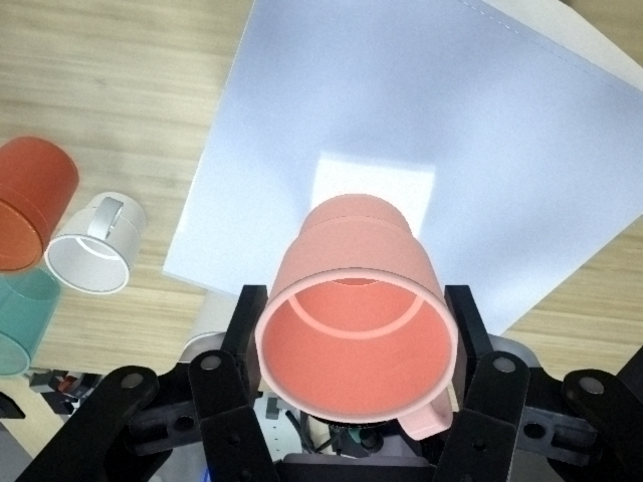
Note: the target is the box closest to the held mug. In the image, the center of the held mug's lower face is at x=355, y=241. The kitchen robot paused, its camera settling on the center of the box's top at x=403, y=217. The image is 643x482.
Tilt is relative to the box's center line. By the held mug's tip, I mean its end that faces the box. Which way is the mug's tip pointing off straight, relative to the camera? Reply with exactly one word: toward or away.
away

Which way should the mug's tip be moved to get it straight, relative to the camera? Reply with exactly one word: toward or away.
toward

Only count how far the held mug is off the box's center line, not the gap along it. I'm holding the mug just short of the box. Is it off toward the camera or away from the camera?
It's off away from the camera.

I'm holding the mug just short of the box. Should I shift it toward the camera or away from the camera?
I should shift it toward the camera.
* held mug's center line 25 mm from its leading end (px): x=355, y=276
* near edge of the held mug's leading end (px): x=350, y=191
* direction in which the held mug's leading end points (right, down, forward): [0.06, -0.52, 0.85]
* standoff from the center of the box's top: 5 mm
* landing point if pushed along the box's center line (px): x=355, y=233
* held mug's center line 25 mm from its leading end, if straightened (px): x=355, y=285
